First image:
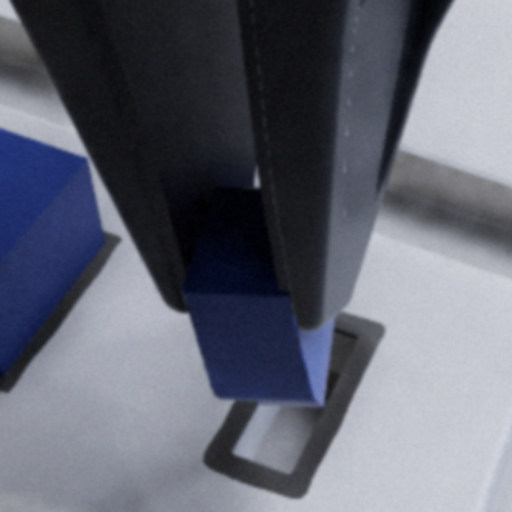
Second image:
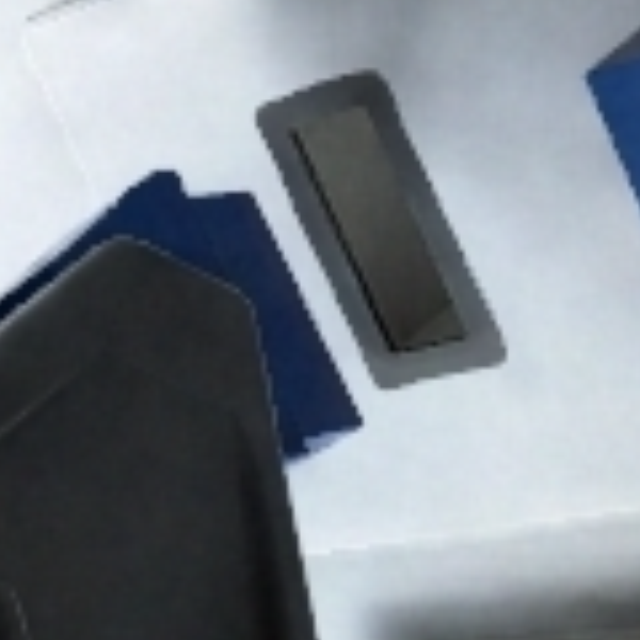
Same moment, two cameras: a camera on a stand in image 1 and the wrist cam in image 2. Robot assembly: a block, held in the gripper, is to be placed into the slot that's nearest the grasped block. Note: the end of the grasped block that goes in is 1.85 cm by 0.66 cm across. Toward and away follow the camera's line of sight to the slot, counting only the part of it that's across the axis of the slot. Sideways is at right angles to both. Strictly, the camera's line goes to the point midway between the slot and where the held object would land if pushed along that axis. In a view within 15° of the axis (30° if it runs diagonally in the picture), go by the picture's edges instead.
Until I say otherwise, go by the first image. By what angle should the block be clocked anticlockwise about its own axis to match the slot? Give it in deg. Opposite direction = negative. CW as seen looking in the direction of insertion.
-16

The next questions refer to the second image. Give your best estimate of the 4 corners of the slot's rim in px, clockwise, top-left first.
(285, 128), (364, 103), (470, 339), (390, 356)

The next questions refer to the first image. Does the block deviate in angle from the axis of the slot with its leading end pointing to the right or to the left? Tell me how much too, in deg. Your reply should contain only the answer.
right, 12°

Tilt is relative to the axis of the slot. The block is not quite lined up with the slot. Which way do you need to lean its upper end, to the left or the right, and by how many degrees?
To the right, 12°

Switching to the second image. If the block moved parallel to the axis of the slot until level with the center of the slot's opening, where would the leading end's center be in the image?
(376, 242)

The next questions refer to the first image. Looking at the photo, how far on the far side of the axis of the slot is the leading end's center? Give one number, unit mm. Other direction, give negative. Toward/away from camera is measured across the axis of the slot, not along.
0

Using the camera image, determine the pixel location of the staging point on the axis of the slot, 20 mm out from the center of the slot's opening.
(297, 295)

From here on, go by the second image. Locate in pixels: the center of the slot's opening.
(377, 233)

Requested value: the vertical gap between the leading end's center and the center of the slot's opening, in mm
15 mm

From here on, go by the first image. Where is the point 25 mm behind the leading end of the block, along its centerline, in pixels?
(246, 243)

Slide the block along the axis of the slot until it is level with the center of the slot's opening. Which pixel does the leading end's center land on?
(303, 388)

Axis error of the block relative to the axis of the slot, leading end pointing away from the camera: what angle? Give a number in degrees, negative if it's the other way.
17

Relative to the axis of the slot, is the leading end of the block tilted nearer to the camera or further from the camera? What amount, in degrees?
further, 17°

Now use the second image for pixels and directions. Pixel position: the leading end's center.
(274, 327)

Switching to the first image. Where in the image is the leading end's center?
(304, 319)

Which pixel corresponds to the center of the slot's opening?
(298, 391)

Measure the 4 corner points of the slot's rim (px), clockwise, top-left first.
(304, 316), (360, 336), (291, 476), (228, 453)

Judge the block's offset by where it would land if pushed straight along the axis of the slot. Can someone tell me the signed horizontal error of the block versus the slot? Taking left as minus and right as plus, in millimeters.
+1 mm

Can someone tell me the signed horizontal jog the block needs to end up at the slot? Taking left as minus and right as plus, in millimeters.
-1 mm

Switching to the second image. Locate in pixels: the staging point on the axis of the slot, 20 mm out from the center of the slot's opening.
(234, 350)
